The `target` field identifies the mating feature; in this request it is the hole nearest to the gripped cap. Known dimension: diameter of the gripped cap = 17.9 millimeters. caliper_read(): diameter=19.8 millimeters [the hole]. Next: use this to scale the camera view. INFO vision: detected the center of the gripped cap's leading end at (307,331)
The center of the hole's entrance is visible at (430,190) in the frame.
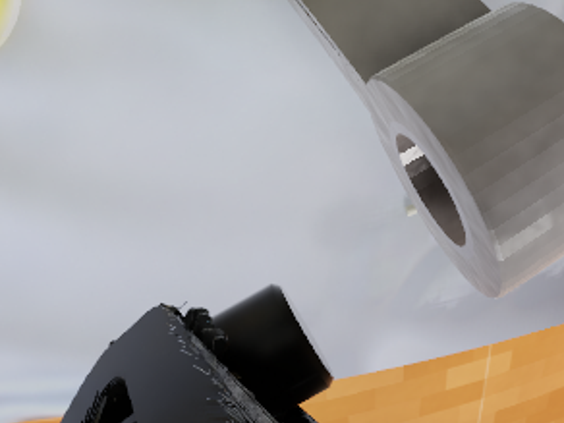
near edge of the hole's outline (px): (441,179)
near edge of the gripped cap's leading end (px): (305,336)
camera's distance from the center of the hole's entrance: 8.3 cm
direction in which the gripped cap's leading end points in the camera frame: [0.86, -0.50, 0.02]
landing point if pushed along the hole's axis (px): (461,240)

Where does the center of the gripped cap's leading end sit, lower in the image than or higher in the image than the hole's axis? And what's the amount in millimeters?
9.0 mm lower

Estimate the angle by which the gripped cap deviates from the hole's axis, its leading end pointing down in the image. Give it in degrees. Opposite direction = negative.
-0.7

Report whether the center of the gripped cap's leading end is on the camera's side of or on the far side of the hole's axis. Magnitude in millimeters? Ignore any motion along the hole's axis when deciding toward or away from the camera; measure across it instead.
1.1 mm to the camera's side

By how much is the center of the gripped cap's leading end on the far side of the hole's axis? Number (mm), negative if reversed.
-1.1

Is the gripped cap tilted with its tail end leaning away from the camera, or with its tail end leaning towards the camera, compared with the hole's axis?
towards

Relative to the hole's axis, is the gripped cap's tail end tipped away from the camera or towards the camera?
towards
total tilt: 3.6 deg
